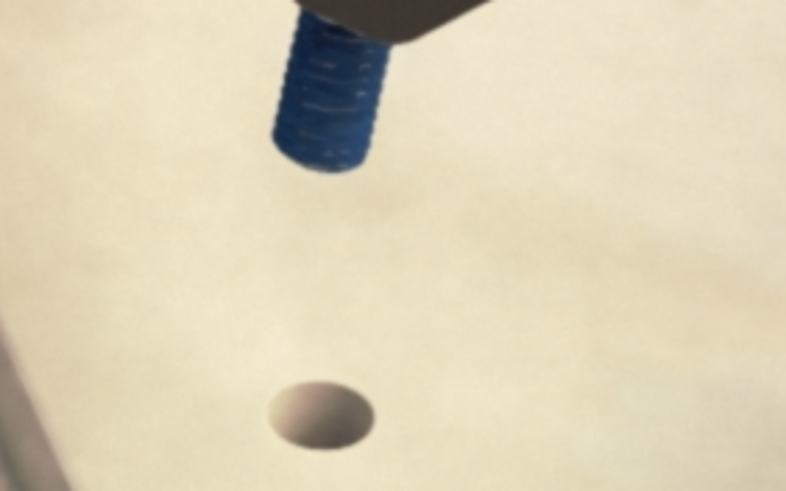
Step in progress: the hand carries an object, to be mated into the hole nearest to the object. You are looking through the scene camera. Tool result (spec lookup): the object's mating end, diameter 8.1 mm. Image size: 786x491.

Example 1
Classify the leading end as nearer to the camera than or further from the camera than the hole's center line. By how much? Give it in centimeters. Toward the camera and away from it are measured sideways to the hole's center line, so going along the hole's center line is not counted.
0.0 cm

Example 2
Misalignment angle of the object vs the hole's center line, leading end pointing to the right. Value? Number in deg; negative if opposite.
-8
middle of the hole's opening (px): (320, 414)
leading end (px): (319, 147)
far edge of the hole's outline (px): (322, 380)
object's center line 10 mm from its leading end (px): (343, 42)
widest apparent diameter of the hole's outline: 107 px
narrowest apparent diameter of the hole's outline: 67 px
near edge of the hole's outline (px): (317, 448)
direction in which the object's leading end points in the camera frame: [-0.20, 0.74, 0.64]
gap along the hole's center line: 2.8 cm
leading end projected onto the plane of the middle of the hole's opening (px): (299, 414)
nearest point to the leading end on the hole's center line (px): (340, 146)
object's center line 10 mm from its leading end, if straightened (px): (326, 41)
